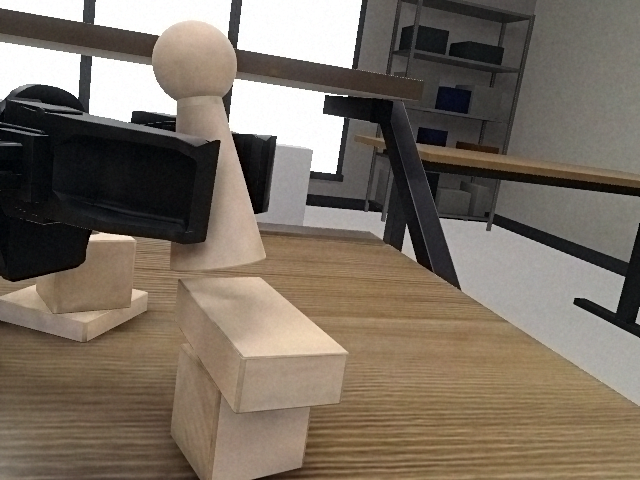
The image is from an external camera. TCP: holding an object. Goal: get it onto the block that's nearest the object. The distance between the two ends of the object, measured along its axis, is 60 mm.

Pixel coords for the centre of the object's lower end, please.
(218, 263)
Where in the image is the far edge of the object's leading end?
(222, 257)
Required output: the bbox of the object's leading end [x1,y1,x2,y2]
[170, 255, 265, 272]
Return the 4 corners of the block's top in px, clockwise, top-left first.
(176, 277), (260, 277), (351, 352), (243, 359)
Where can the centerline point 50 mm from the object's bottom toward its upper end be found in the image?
(195, 64)
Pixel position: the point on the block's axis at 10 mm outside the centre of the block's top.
(258, 276)
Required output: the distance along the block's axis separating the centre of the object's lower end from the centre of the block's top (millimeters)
15 mm
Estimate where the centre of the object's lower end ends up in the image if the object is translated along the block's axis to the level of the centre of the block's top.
(212, 319)
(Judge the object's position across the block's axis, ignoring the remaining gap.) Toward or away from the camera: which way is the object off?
Toward the camera
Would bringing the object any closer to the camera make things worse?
Yes
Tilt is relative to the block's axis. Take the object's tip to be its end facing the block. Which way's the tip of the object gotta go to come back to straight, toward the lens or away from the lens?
Away
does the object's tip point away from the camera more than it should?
no
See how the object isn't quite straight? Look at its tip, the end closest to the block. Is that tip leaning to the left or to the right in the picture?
Right
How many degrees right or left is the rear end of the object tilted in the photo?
13° left.
